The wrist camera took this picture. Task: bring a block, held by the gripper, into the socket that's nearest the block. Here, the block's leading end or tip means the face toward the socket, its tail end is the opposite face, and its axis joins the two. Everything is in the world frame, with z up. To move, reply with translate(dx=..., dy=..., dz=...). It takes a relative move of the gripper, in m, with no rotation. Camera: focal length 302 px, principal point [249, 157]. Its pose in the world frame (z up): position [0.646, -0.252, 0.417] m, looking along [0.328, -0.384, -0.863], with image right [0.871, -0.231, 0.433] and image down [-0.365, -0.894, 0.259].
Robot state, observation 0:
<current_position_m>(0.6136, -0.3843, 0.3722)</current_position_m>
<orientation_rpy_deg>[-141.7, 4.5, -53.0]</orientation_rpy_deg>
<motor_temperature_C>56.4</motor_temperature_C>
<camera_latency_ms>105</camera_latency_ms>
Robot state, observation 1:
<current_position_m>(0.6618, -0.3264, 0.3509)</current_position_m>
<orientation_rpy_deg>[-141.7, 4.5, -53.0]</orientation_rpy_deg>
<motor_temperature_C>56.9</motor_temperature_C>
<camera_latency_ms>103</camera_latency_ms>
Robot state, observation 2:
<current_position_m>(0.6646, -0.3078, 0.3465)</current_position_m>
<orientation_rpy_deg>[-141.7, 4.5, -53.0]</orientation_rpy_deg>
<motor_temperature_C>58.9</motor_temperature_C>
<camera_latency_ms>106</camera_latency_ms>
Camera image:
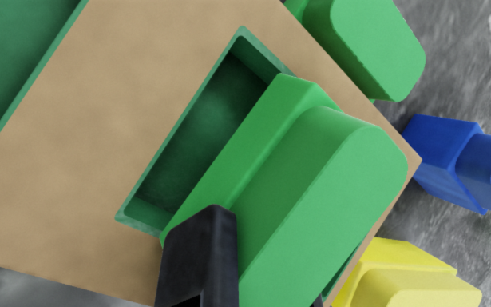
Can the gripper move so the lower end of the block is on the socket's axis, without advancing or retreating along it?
translate(dx=-0.0057, dy=0.0115, dz=0.0000)
